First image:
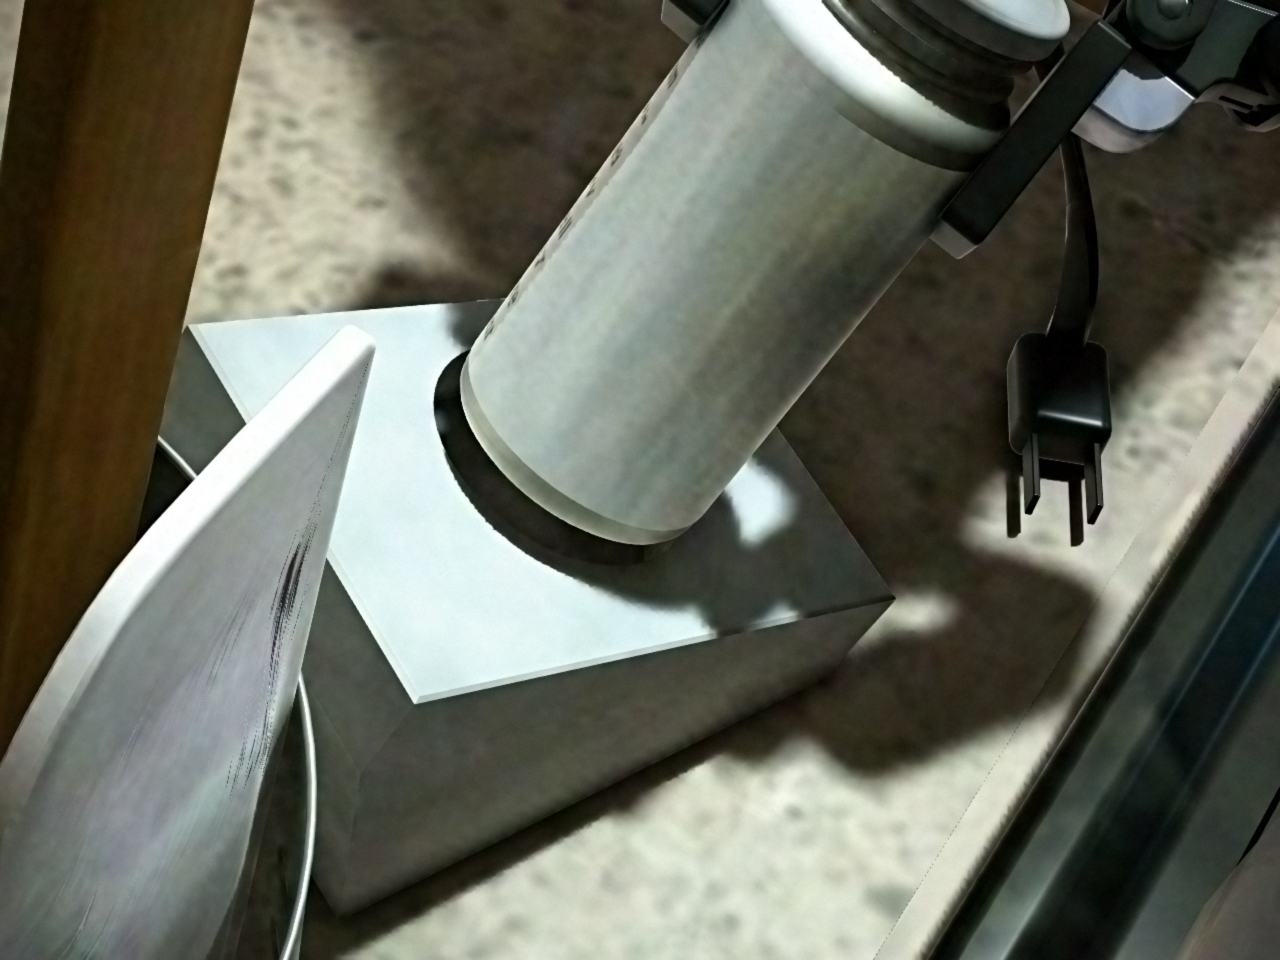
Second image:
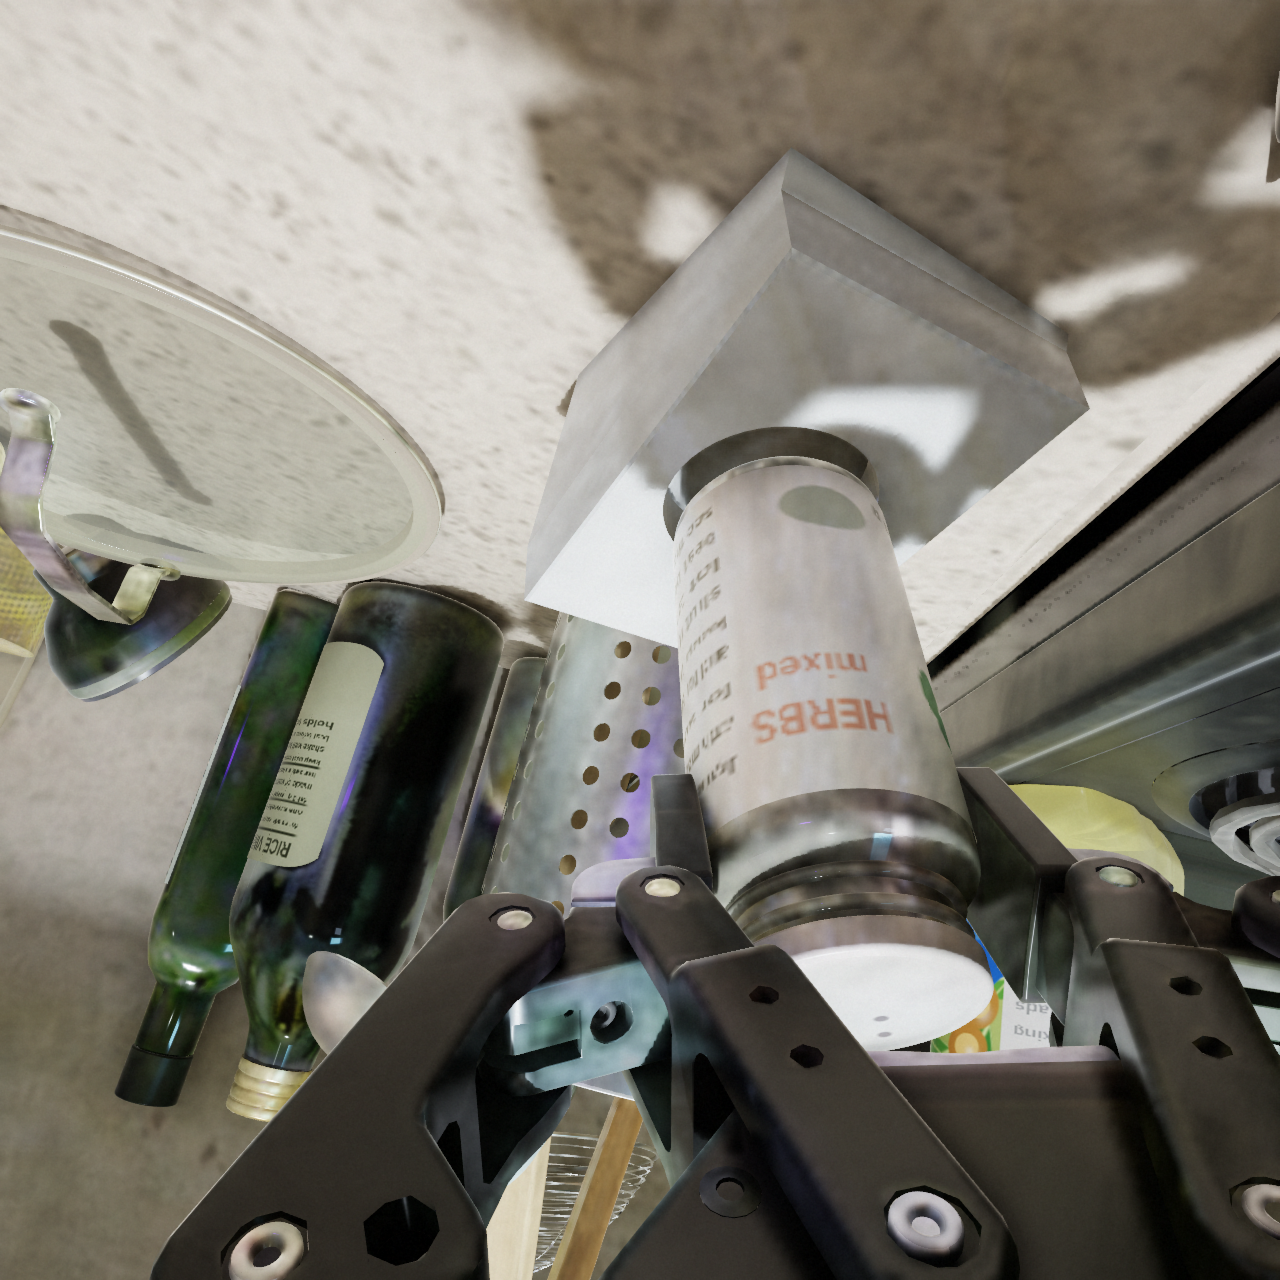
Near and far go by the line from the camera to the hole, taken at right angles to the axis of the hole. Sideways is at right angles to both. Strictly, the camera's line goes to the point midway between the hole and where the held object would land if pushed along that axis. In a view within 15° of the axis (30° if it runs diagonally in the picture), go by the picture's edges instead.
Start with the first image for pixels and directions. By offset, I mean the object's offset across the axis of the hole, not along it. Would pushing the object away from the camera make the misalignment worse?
No
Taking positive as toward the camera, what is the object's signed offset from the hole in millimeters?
+4 mm
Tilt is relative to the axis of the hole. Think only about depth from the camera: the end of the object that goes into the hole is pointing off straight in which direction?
Toward the camera
